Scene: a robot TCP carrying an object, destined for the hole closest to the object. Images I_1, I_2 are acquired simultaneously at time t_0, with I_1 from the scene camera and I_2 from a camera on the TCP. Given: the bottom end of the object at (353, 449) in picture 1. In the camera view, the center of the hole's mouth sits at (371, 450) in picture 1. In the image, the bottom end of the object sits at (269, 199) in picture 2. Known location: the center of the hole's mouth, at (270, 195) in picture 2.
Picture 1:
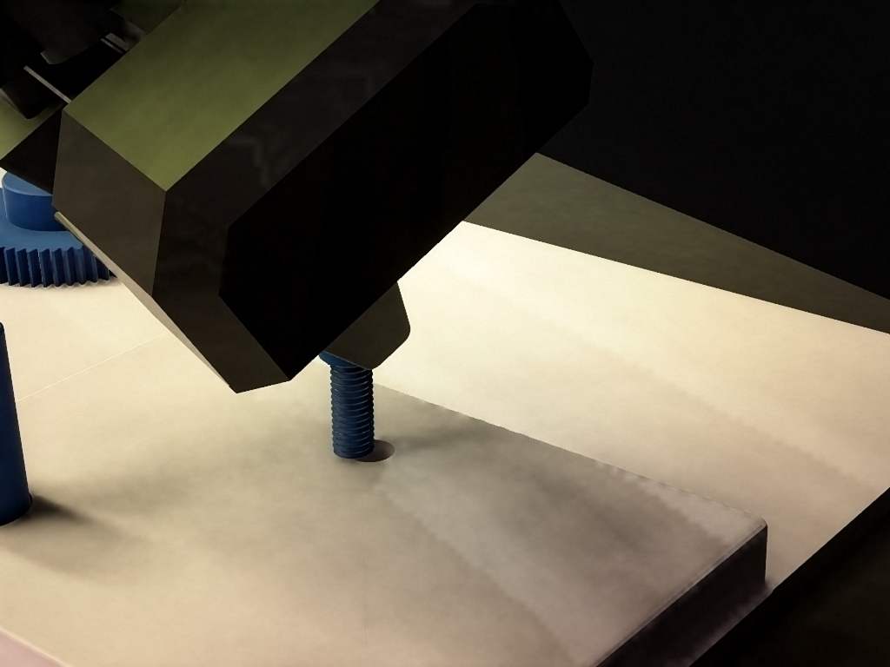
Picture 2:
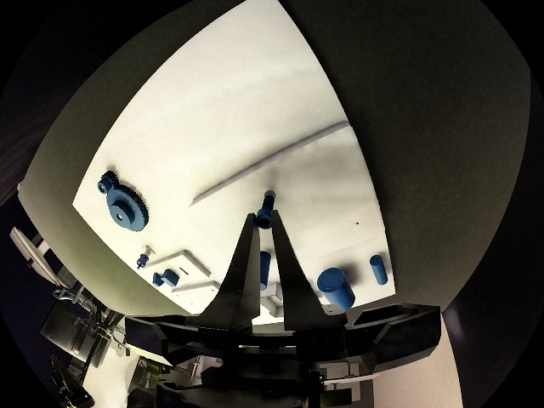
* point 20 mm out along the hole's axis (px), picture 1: (366, 357)
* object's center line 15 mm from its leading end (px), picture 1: (351, 379)
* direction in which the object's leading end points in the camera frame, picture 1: [0.00, 0.91, 0.40]
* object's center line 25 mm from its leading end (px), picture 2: (265, 219)
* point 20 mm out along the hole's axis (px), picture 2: (267, 211)
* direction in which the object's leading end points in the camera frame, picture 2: [0.10, -0.54, 0.83]
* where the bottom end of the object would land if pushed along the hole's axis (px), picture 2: (269, 199)
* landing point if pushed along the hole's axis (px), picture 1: (353, 452)
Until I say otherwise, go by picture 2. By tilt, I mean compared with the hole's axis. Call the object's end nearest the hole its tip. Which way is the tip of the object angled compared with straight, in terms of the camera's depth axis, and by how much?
Away from the camera, 2°
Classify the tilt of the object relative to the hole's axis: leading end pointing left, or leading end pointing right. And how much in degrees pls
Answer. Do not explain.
right, 1°
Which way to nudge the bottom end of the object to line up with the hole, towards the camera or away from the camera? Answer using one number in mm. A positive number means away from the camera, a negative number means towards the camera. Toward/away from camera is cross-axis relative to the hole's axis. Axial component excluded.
-3.4
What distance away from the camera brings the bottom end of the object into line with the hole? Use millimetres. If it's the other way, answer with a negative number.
-3.4
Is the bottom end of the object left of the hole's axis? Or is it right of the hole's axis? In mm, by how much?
0.0 mm
